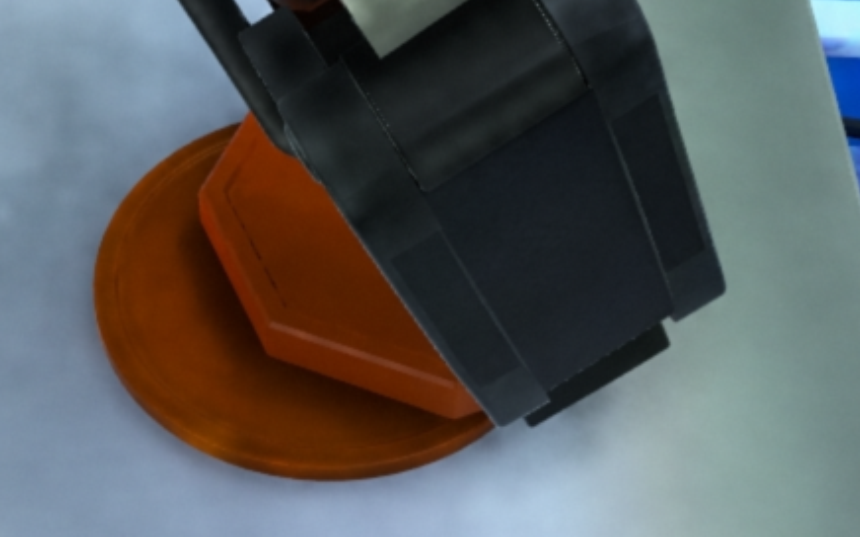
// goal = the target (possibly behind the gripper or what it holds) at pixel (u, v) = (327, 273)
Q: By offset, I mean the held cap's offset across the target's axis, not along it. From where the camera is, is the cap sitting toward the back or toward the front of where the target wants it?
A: back
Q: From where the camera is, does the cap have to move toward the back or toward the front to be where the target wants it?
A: front
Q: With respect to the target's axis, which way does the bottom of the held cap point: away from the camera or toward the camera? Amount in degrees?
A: Toward, 0.7°
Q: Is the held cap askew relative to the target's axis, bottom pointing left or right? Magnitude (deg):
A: Right, 0.7°
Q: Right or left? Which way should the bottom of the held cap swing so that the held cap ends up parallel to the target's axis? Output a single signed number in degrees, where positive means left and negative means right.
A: 0.7
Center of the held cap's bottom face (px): [439, 226]
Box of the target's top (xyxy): [93, 107, 560, 468]
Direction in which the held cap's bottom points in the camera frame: [0.02, 0.66, 0.75]
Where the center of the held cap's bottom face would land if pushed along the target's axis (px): [437, 240]
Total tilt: 1.0°
